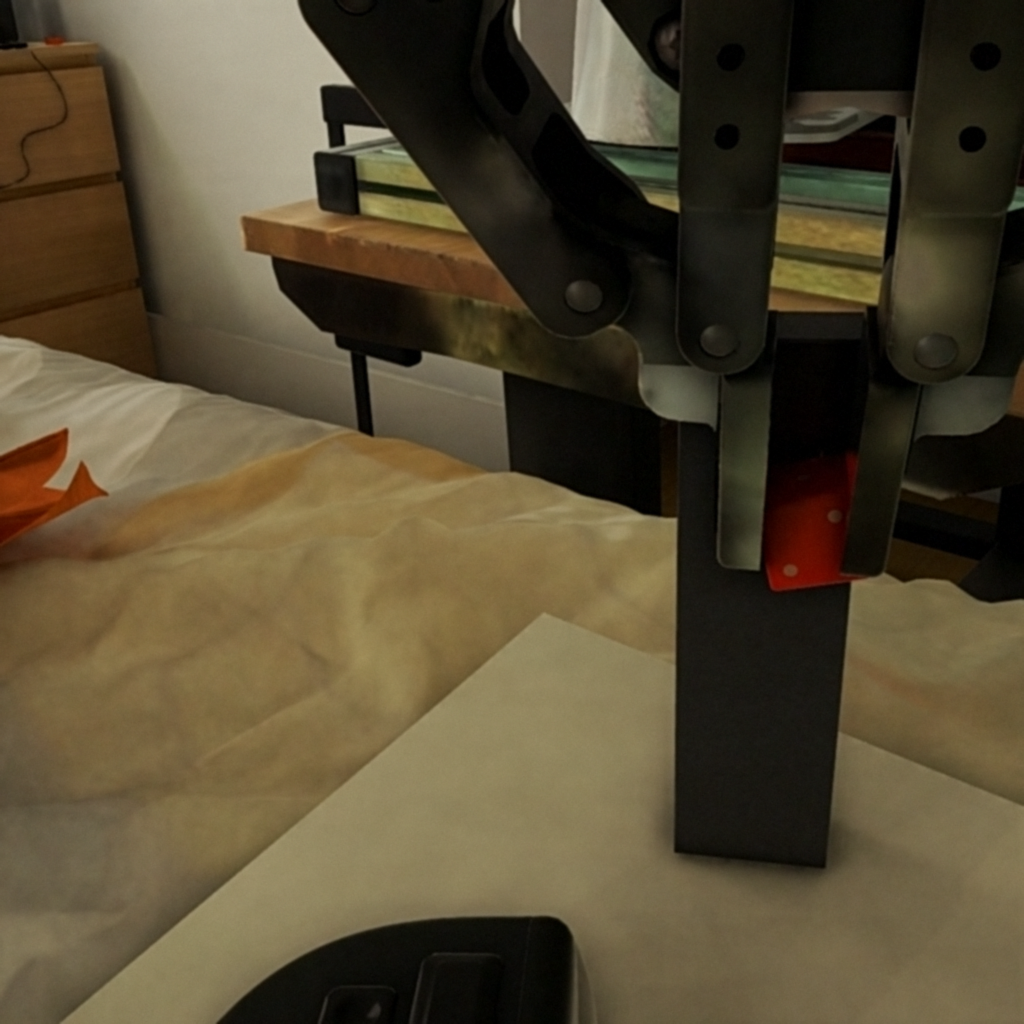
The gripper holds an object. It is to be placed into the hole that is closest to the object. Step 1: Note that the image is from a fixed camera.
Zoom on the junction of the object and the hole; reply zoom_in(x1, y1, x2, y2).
zoom_in(670, 320, 990, 640)
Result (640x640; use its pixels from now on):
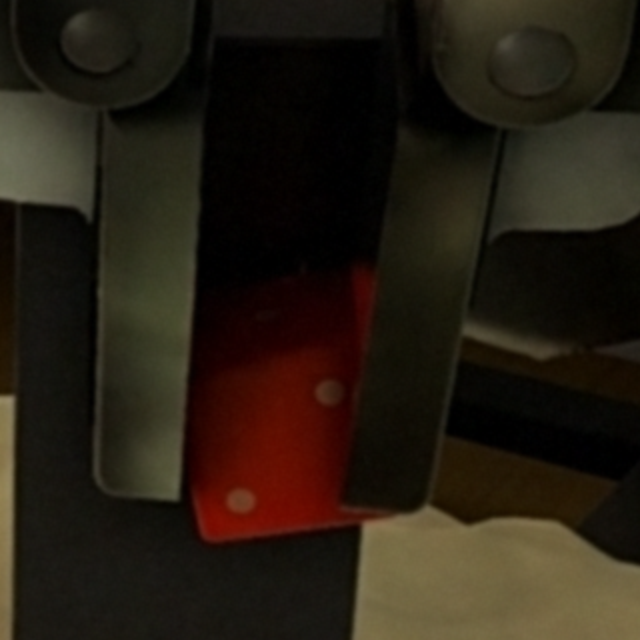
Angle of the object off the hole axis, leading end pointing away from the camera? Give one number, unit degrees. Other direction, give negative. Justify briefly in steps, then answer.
If it were straight, the object would be seen about 26° from end-on
It's seen about 26° from end-on
Its back end leans 26 - 26 = 0°
Answer: 0
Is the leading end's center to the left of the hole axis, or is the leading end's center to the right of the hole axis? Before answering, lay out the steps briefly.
Leading end at x=285, y=360, hole at x=193, y=341
Gap along the axis ≈ 4.2 mm
Pushed straight in, it lands at x=284, y=338
Its miss has a component of 90.4 px to the right
Scale that way ≈ 11.79 px/mm
Offset = 90.4 / 11.79 = 7.7 mm
Answer: Right
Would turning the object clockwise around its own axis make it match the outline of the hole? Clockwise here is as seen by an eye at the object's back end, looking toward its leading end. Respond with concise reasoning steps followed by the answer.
Across its leading end, its midline runs from x=190, y=374 to x=382, y=345
Matched to the hole, that would run from x=189, y=355 to x=383, y=365
So it's rolled about 13° anticlockwise
Answer: Yes
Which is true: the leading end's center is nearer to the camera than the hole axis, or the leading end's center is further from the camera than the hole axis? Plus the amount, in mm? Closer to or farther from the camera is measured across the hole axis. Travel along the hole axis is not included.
0.2 mm nearer
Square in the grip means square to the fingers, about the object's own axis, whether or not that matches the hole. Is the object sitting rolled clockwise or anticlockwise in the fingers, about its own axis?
Anticlockwise
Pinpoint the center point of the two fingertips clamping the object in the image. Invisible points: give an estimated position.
x=263, y=424
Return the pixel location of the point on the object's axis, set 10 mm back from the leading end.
x=284, y=412
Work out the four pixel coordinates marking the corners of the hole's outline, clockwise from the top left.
x=91, y=242, x=308, y=249, x=294, y=438, x=86, y=428
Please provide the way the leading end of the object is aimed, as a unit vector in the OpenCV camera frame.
[0.23, -0.44, 0.87]
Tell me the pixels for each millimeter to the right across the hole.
11.7
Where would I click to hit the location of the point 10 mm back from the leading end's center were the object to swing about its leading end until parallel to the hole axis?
x=287, y=414
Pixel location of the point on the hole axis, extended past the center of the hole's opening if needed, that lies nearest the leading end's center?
x=193, y=362
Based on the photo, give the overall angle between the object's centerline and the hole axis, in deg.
1
